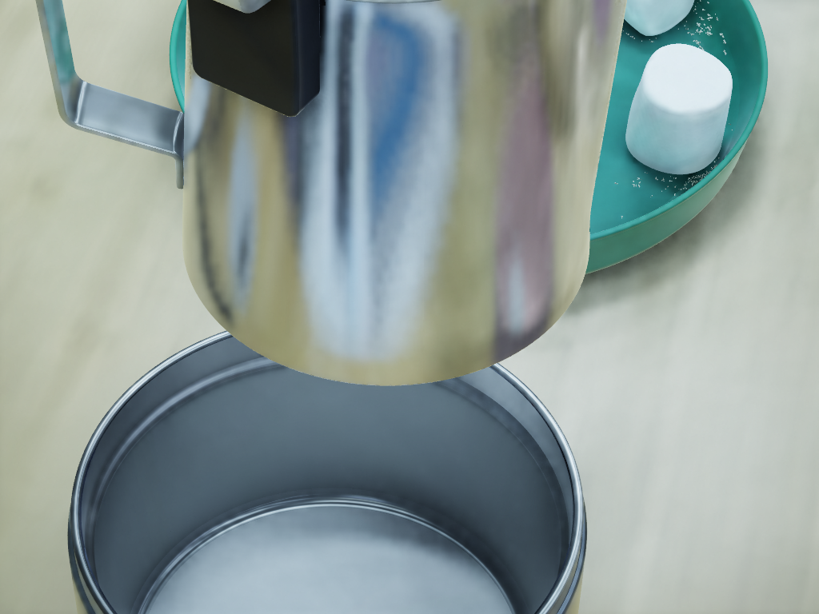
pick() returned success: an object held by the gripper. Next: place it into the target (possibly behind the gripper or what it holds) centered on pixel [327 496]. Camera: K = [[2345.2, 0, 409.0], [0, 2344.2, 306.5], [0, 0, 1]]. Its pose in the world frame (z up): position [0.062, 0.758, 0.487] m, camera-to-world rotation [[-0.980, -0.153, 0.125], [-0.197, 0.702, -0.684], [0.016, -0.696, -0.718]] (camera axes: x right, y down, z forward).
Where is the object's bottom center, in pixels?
[386, 237]
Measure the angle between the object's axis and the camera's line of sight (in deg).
46
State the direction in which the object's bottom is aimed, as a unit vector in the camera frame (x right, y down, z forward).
[-0.02, 0.70, 0.72]
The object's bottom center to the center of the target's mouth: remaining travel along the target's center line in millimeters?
80.8 mm
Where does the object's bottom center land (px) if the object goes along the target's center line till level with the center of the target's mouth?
[382, 500]
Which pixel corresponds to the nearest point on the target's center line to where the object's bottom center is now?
[324, 233]
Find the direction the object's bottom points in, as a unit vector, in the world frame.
[0.00, 0.00, -1.00]
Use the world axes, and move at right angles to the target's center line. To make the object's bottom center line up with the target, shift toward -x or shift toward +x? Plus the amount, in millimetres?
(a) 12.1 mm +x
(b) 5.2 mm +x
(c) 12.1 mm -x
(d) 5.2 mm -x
a
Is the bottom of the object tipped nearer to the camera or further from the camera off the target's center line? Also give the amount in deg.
0°
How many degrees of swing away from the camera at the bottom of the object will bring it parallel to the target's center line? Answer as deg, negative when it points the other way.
0
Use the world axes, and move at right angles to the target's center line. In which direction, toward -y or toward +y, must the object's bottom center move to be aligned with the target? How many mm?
1.6 mm +y
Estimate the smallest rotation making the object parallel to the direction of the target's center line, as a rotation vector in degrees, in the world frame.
[0, 0, 0]
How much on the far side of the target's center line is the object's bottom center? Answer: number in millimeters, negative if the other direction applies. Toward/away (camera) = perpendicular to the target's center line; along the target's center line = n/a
-1.0
